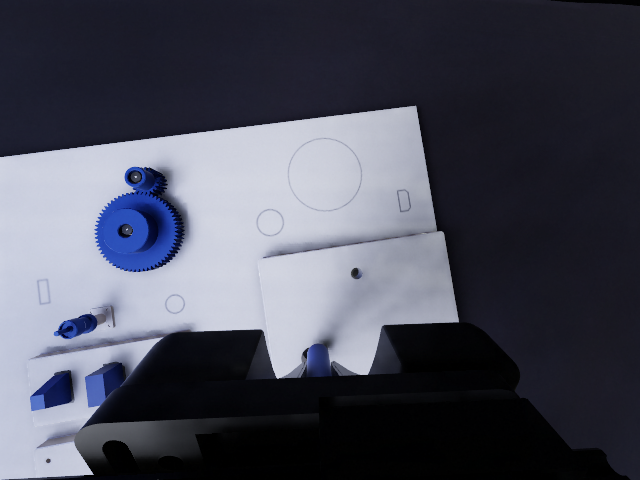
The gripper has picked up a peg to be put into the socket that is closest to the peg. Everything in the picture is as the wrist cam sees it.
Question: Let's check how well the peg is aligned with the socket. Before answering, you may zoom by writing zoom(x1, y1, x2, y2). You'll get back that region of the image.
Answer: zoom(250, 320, 350, 420)
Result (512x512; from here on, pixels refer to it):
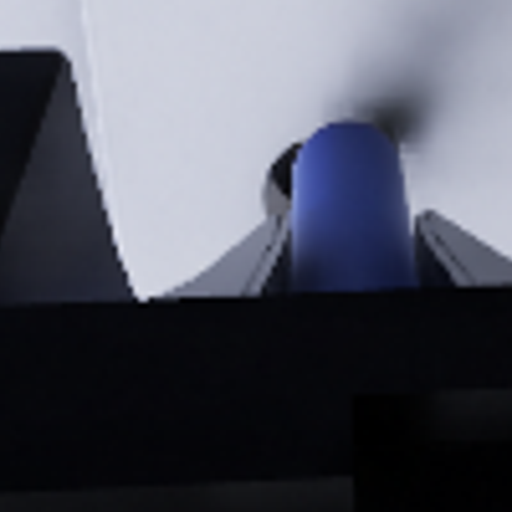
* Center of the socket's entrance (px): [319, 195]
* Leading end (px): [348, 174]
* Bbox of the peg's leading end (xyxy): [293, 118, 402, 230]
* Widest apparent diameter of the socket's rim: 116 px
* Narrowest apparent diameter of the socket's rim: 110 px
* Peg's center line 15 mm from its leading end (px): [350, 226]
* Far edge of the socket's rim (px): [322, 252]
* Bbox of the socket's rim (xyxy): [263, 138, 375, 252]
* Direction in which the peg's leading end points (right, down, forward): [-0.03, 0.04, 1.00]
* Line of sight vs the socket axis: 25 deg
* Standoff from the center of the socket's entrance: 7 mm
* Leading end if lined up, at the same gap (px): [320, 219]
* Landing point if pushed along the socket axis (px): [346, 152]
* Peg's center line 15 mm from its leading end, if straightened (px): [352, 227]
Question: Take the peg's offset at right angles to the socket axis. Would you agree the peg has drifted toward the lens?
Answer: Yes
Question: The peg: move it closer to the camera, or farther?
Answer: Farther
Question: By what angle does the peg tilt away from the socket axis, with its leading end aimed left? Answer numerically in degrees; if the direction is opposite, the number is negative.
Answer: -1
